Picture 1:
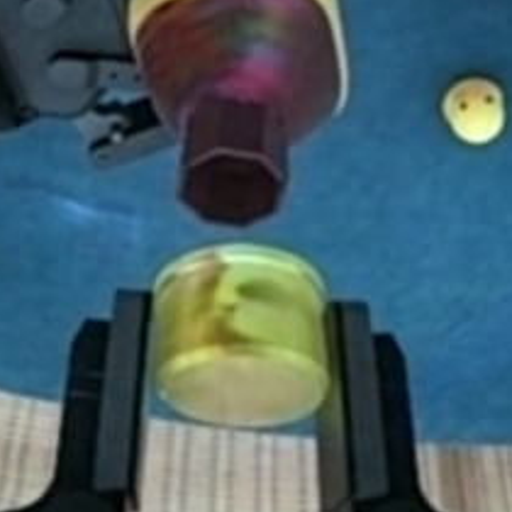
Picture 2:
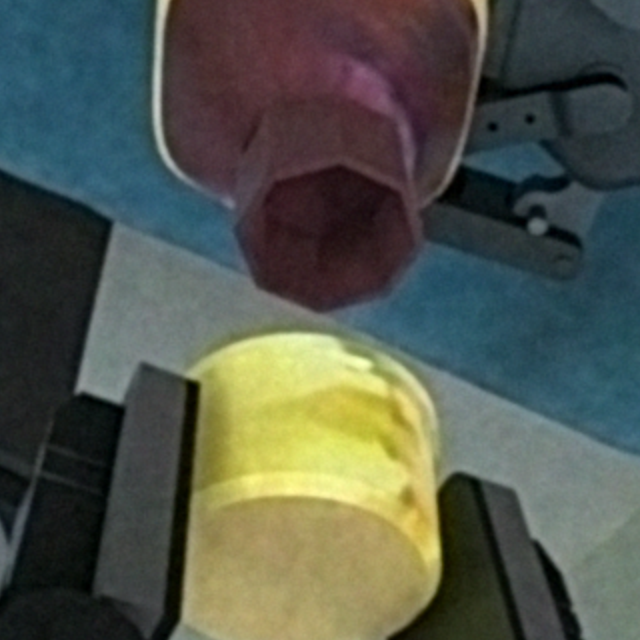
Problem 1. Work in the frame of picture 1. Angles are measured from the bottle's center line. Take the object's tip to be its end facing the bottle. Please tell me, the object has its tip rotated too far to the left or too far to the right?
Too far to the left.
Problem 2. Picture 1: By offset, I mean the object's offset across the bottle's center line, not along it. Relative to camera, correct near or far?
Far
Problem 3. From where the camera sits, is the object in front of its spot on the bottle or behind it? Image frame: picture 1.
in front
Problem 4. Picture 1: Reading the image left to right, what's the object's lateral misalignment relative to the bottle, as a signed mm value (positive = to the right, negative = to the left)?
+2.8 mm
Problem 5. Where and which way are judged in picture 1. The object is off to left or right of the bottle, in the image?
Right
